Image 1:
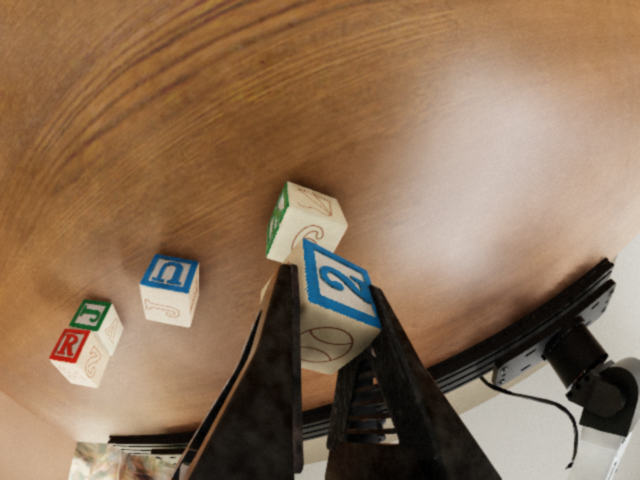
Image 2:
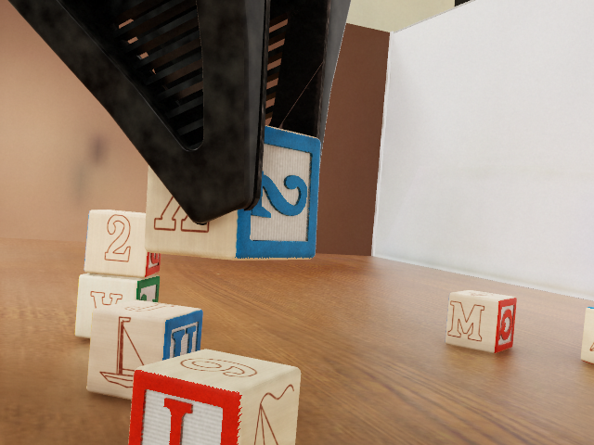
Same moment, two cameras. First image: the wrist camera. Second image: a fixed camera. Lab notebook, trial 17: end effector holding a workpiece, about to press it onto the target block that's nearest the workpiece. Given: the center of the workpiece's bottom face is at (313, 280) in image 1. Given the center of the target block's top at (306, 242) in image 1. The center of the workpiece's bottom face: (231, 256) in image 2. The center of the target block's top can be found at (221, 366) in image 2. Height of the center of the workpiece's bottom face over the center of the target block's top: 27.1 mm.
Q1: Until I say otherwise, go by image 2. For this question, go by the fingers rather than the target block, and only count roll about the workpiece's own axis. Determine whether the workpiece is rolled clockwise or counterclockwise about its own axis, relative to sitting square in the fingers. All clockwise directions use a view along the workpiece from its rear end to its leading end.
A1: clockwise
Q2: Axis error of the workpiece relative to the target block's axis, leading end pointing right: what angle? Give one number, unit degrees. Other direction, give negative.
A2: 2
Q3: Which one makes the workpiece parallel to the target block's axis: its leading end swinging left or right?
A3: left
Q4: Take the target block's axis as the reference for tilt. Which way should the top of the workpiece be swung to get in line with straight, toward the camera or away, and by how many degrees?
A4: Toward the camera, 2°
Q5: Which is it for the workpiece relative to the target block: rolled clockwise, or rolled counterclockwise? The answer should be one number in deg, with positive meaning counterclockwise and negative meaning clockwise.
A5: -11
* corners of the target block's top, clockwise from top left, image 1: (287, 204), (349, 225), (322, 275), (264, 258)
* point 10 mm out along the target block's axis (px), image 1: (308, 255)
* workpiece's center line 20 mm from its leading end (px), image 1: (318, 321)
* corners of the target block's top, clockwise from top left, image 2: (131, 366), (204, 347), (303, 366), (242, 391)
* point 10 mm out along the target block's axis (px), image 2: (224, 326)
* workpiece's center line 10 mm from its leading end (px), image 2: (233, 214)
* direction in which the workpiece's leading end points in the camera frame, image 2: [-0.05, 1.00, -0.01]
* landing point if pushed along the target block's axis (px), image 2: (222, 367)
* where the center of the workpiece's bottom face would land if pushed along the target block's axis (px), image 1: (306, 242)
